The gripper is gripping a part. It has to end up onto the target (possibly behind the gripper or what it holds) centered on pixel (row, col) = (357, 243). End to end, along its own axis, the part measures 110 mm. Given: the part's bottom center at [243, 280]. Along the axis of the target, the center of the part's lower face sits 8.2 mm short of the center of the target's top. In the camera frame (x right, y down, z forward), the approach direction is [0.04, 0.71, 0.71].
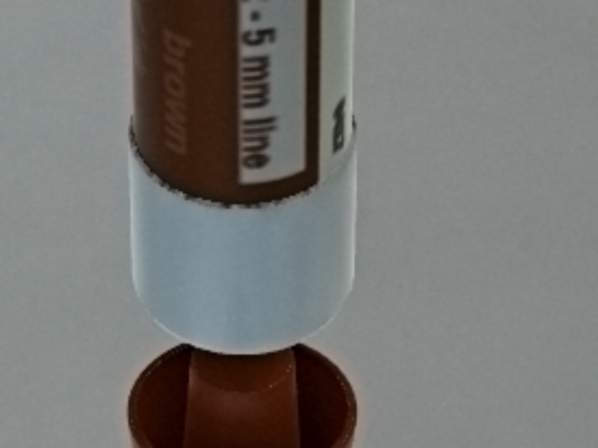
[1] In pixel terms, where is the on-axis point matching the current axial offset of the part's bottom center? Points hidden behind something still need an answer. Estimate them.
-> [244, 281]

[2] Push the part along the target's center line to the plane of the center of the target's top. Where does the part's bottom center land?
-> [241, 356]

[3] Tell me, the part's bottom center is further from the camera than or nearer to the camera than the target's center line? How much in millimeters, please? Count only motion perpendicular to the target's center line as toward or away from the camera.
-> Further, 0.1 mm

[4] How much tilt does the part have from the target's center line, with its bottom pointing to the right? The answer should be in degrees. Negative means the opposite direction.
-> 1

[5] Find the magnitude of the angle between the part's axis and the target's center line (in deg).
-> 4 degrees
